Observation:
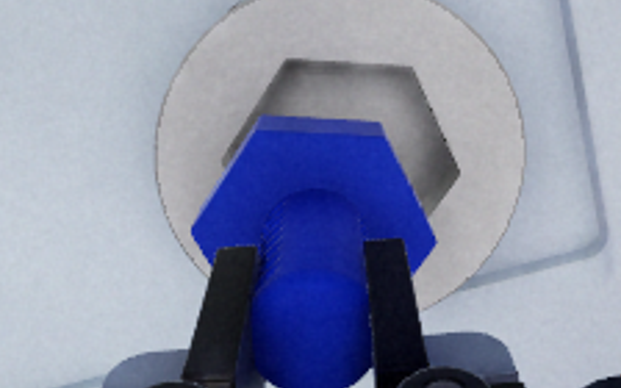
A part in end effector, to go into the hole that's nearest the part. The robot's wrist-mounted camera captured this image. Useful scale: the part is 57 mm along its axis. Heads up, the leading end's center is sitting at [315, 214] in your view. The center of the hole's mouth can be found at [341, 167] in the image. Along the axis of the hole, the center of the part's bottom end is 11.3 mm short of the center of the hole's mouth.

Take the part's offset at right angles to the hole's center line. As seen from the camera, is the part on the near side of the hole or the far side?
far
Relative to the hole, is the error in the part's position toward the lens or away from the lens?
Away from the lens
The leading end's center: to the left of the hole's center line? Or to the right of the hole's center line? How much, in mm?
left, 6.8 mm
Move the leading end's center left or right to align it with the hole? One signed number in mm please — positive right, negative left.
6.8
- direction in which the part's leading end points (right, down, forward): [-0.04, -0.30, 0.95]
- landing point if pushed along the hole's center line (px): [315, 197]
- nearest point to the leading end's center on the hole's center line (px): [343, 183]
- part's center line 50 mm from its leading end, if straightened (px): [315, 328]
